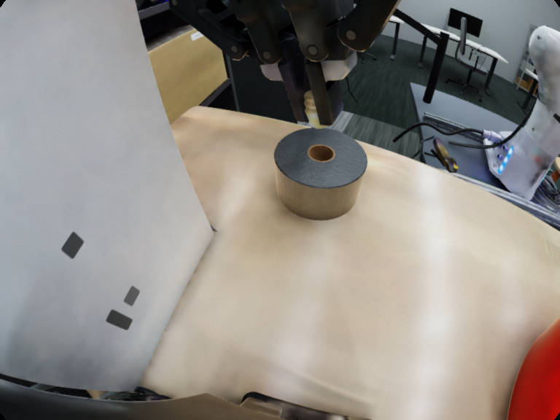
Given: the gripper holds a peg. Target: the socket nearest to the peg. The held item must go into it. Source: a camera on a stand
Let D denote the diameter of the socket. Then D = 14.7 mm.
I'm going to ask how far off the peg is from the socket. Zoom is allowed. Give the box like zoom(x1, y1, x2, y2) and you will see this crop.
zoom(280, 70, 390, 180)
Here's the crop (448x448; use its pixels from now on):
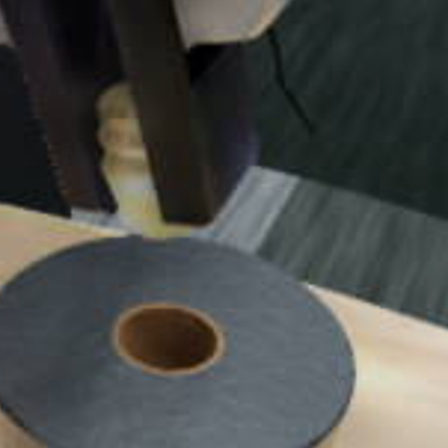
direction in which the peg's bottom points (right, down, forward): [0.38, 0.42, 0.82]
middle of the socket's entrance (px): (168, 337)
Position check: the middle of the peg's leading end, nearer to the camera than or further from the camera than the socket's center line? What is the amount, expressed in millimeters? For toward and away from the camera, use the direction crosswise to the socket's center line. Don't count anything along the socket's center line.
further, 9.1 mm
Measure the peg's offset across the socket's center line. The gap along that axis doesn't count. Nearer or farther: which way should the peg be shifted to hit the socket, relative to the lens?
Nearer
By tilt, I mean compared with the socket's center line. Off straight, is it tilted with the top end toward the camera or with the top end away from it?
Top toward
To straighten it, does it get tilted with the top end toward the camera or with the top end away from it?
Top away
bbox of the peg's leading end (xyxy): [124, 176, 215, 242]
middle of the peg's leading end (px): (169, 208)
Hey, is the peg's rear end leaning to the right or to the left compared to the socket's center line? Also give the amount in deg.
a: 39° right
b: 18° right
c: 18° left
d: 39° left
c
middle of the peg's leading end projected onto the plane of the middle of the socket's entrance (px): (162, 299)
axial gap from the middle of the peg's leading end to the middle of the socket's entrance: 16.9 mm
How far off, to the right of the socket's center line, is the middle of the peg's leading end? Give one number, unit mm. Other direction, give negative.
-1.4
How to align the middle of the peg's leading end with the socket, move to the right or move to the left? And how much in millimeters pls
right, 1.4 mm
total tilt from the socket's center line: 22°
